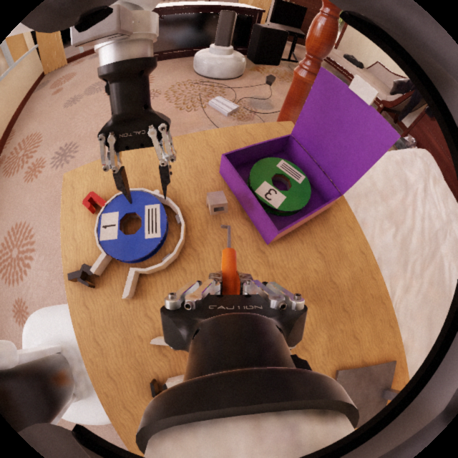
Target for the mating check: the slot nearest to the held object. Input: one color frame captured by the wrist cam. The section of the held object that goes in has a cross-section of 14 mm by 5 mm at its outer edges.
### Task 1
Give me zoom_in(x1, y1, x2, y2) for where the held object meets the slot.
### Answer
zoom_in(170, 170, 270, 270)
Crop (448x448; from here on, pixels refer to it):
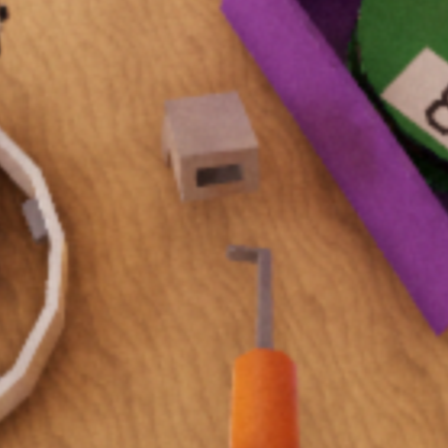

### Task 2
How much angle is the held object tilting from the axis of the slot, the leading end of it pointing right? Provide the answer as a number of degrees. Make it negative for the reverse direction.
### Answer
+12

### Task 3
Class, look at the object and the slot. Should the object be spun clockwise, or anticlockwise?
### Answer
anticlockwise

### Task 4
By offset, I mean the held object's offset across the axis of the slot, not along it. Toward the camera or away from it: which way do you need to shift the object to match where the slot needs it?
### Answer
Toward

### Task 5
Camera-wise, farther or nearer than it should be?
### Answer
Farther

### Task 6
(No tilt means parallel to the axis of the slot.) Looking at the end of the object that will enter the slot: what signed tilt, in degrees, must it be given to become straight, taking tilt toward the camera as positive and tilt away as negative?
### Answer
4°

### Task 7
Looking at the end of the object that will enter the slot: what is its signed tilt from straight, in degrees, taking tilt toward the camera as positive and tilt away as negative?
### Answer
-4°

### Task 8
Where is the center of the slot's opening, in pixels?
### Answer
[219, 175]

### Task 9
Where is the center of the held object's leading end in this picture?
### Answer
[248, 251]

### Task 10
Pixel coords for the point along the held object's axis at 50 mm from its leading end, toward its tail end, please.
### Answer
[246, 368]

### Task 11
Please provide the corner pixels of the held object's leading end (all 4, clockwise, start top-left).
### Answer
[227, 243], [272, 248], [269, 260], [225, 255]

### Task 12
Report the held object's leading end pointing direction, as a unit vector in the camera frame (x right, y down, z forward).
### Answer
[0.00, -0.65, 0.76]

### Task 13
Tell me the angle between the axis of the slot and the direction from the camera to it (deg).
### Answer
36 deg

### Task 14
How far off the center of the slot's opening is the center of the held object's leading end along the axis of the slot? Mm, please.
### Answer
36.0 mm

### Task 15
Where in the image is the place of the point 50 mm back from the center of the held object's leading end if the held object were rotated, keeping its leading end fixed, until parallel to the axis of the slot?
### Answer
[286, 366]

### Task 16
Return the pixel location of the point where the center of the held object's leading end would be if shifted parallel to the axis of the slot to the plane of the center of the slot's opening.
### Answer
[227, 186]
